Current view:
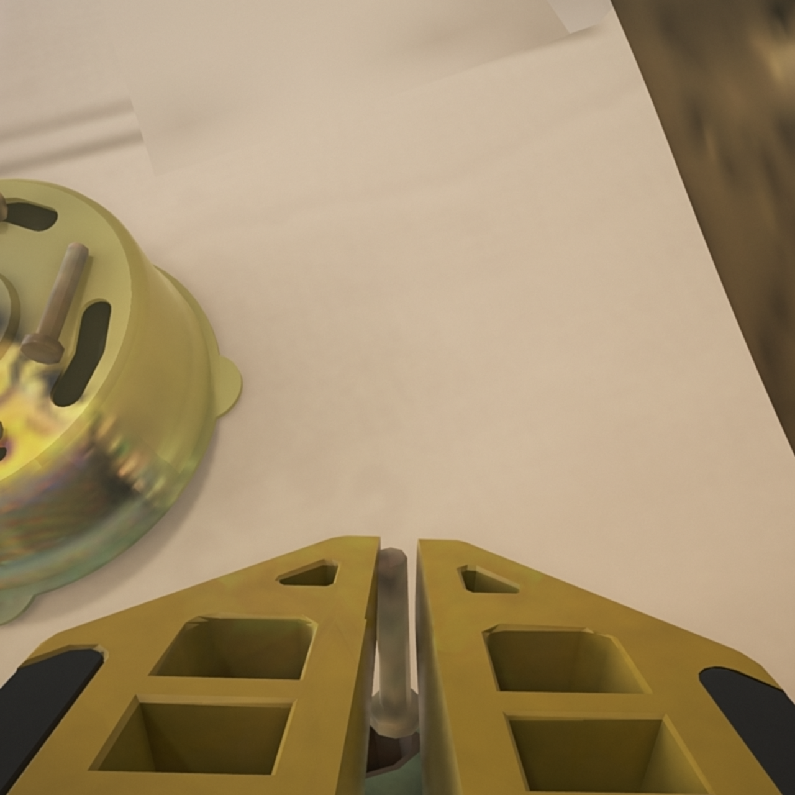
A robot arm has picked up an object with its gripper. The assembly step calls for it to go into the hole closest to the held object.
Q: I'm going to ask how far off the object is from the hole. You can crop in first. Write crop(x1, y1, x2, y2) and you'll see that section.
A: crop(220, 385, 630, 795)
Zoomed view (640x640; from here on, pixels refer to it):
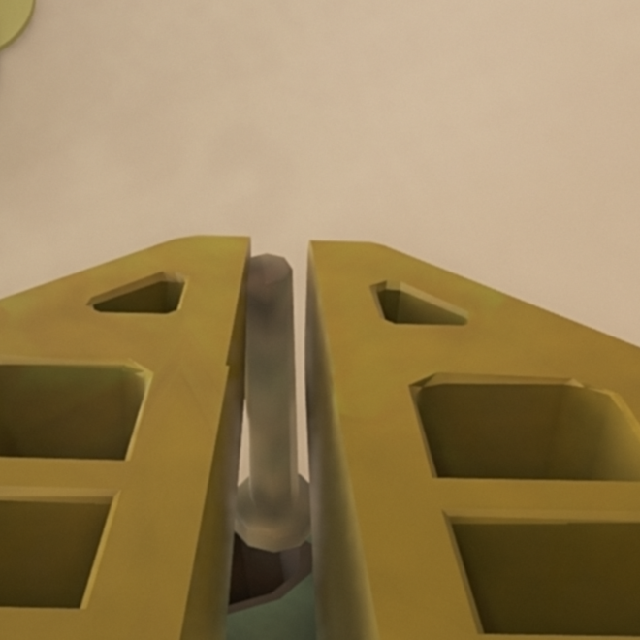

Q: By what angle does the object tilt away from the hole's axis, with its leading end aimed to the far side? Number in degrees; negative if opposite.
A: +18

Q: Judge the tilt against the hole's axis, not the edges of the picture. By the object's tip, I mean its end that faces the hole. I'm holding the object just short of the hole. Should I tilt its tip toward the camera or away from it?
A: Toward the camera.

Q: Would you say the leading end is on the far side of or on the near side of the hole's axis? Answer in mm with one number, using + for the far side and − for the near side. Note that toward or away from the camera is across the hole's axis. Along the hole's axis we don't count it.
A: -1

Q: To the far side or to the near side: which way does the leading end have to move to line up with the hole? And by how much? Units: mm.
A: far side, 1 mm

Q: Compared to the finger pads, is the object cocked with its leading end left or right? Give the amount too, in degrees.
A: right, 3°

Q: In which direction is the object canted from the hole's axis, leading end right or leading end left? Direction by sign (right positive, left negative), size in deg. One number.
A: -5

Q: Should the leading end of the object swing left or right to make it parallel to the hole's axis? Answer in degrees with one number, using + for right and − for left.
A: +5

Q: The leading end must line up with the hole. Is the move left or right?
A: left

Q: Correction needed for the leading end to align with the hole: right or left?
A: left
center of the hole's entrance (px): (234, 566)
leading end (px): (275, 520)
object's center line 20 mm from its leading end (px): (267, 313)
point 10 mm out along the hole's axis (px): (215, 447)
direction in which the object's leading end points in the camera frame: [0.03, 0.91, 0.42]
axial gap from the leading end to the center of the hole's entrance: 3 mm
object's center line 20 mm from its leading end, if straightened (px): (238, 276)
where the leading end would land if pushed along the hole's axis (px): (281, 561)
